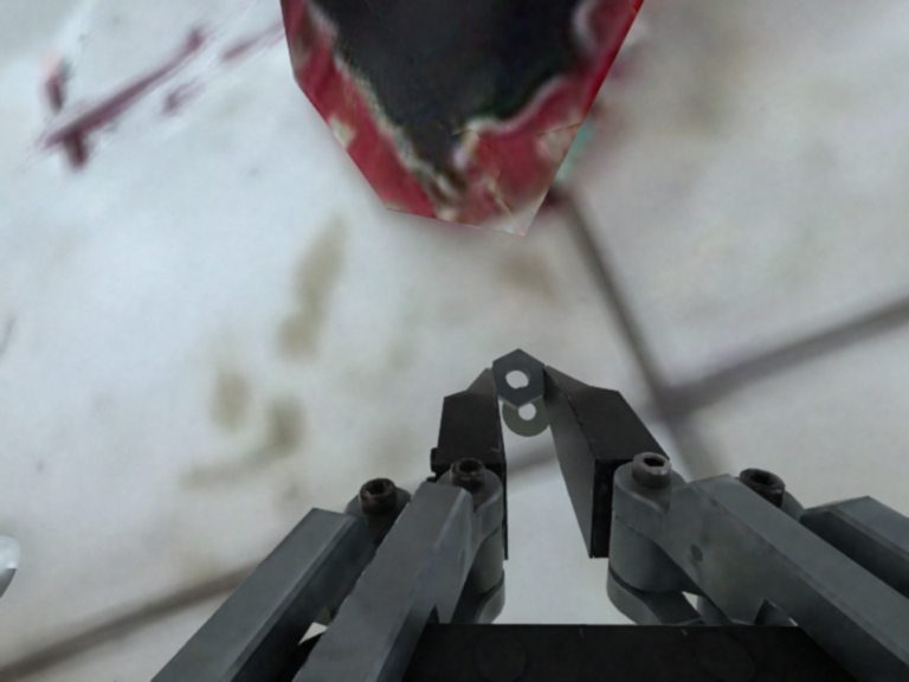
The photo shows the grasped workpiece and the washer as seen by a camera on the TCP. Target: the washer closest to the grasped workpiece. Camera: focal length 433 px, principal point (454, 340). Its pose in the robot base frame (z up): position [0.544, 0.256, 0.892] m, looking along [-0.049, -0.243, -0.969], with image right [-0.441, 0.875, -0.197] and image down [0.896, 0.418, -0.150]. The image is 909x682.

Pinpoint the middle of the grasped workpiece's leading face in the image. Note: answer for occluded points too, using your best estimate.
(516, 382)
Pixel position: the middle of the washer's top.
(526, 411)
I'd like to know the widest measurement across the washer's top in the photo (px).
52 px
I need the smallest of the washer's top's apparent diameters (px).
50 px
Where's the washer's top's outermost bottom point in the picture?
(527, 437)
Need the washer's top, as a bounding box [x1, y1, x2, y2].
[501, 385, 552, 436]
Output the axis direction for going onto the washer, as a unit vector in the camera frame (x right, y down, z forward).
[0.20, 0.15, 0.97]
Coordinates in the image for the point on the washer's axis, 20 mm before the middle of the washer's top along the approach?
(524, 411)
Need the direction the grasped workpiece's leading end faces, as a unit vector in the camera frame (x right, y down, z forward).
[0.06, 0.30, 0.95]
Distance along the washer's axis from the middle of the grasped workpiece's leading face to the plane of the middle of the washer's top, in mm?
Can't tell exactly from nearly end-on: about 3 to 18 mm. A look from the side would help.
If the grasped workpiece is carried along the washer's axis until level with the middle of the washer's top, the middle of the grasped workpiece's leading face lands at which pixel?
(517, 383)
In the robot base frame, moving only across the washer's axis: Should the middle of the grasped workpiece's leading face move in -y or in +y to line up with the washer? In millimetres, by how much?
+y, 6.4 mm
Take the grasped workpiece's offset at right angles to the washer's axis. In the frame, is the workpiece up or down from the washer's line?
It's up from the line in the frame.
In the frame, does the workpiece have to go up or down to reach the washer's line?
It has to go down in the frame.
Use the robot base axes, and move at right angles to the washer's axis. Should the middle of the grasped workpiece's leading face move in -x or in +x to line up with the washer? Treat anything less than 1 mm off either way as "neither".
+x
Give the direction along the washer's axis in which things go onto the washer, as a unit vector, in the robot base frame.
[0.00, 0.00, -1.00]
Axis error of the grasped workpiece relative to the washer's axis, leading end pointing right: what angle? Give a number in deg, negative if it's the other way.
-7.7
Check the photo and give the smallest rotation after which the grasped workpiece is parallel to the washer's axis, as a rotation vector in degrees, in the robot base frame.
[3, 11, 0]
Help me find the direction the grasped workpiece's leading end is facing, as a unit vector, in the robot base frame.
[0.20, -0.05, -0.98]
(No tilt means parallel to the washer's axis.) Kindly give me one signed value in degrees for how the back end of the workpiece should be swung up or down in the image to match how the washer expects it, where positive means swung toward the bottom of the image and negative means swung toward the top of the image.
+8.8°
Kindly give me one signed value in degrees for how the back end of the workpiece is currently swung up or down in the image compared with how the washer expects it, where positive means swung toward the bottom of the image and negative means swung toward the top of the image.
-8.8°
